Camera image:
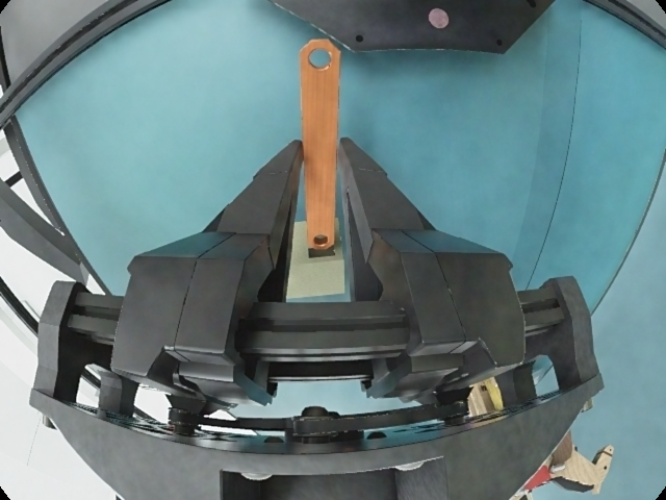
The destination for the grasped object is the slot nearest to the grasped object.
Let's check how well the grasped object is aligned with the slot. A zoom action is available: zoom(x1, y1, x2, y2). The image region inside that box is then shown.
zoom(270, 140, 400, 270)
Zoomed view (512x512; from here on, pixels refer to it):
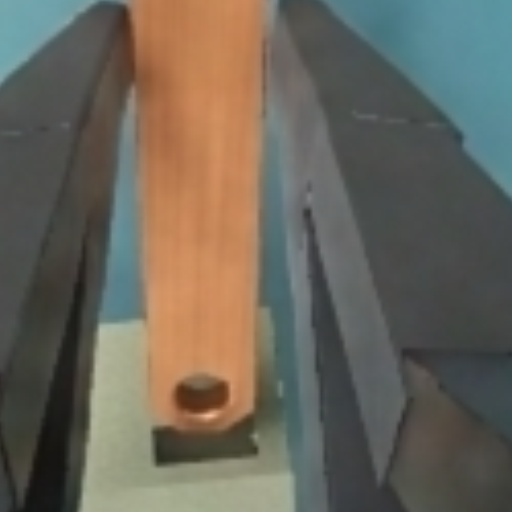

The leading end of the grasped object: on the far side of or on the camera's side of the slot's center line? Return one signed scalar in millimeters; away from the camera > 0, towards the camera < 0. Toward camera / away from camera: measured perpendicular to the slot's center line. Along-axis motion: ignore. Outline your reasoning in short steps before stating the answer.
Leading end at (202, 416), slot at (204, 441)
Gap along the axis ≈ 2.4 mm
Pushed straight in, it lands at (203, 426)
Its miss has a component of 15.5 px away from the camera
Scale that way ≈ 5.89 px/mm
Offset = 15.5 / 5.89 = 2.6 mm
Answer: 2.6

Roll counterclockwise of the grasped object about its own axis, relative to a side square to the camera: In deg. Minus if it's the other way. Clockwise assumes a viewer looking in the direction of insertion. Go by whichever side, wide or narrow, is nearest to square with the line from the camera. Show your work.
Across its leading end, its midline runs from (170, 417) to (233, 415)
Square to the camera, that would run from (170, 417) to (233, 416)
So it's rolled about 1° counterclockwise
Answer: 1

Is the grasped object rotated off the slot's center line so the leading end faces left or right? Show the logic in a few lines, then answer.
Leading end at (202, 416)
50 mm back along its center line: (198, 105)
If it were straight, that would be at (163, 149)
The difference has a component of 42.1 px right
At about 9.3 px/mm, that's 42.1 / 9.3 = 4.5 mm
Its rear end leans asin(4.5 / 50) = 5° that way, so its leading end points left
Answer: left

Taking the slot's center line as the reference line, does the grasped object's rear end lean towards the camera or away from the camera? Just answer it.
away

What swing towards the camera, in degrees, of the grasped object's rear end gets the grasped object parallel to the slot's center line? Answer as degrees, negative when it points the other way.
9

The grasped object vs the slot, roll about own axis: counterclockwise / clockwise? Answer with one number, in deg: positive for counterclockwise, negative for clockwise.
-2

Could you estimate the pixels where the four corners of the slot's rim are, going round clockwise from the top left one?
(151, 427), (254, 417), (258, 456), (153, 467)

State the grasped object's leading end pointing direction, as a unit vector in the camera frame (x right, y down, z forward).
[-0.02, 0.67, 0.74]

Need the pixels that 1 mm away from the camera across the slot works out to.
5.9

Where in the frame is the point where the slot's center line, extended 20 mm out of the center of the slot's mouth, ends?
(191, 355)
